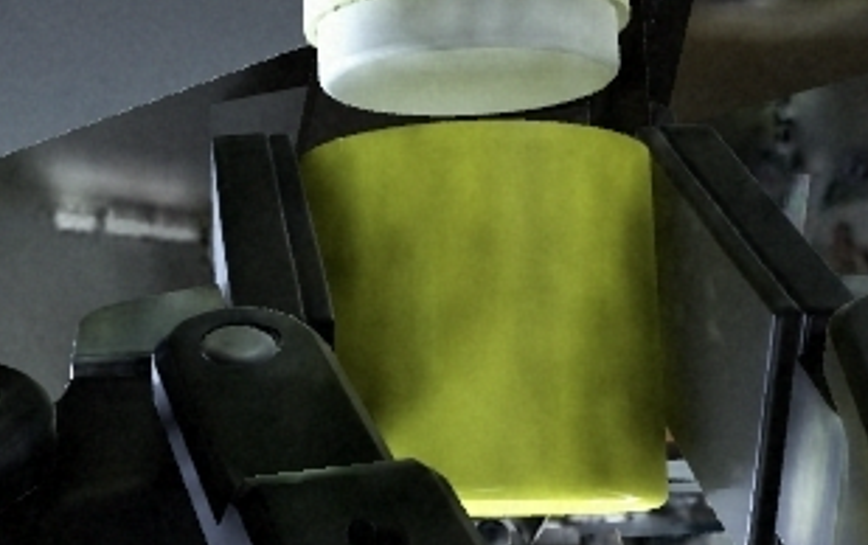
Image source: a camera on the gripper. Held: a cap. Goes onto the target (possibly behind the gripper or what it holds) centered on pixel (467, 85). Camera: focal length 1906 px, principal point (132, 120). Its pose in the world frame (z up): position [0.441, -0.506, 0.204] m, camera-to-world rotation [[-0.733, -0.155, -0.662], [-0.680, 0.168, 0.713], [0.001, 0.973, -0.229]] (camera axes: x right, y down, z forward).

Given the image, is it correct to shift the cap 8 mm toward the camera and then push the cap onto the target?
Yes. It's already straight, so go ahead.
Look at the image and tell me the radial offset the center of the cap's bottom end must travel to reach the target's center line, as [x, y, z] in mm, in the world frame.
[6.3, -4.8, 0.0]
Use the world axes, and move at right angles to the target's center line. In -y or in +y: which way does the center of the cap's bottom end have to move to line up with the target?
-y
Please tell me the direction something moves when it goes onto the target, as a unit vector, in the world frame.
[0.00, 0.00, -1.00]
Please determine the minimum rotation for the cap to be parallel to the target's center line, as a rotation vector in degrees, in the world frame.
[0, -1, 0]
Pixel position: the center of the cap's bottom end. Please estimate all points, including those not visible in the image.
(470, 161)
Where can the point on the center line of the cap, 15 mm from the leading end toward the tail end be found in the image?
(477, 332)
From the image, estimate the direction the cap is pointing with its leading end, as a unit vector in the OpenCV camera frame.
[0.00, -0.97, 0.24]
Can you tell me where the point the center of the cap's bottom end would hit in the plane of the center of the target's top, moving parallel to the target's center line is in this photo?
(468, 106)
